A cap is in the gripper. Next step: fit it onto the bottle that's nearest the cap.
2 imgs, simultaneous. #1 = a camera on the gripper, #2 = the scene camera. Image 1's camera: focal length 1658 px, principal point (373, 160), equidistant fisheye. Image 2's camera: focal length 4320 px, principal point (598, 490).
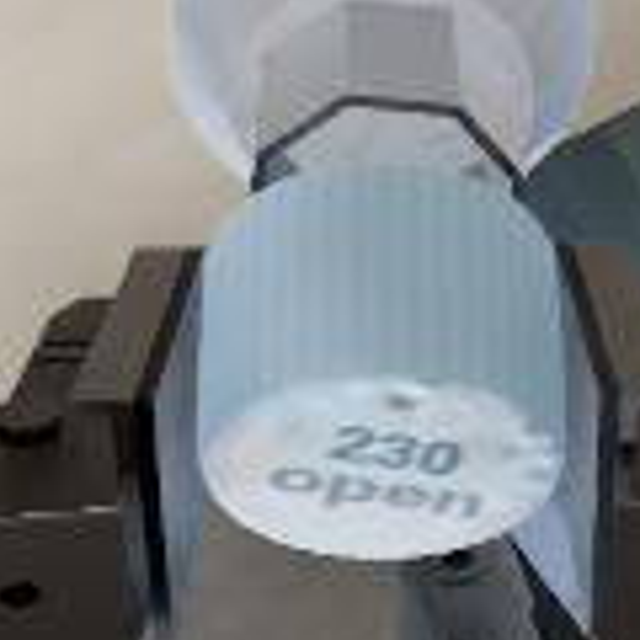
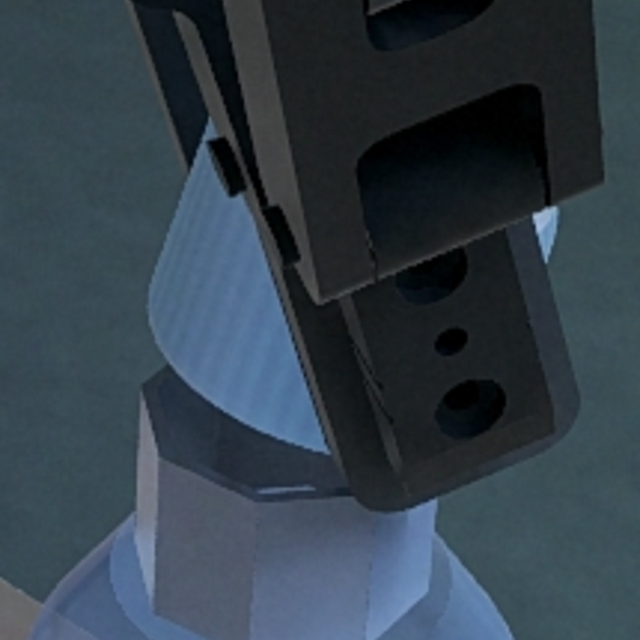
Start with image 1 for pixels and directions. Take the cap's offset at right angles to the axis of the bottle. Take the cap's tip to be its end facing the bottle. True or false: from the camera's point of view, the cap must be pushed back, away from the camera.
False
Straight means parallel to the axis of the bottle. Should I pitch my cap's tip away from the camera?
Yes.
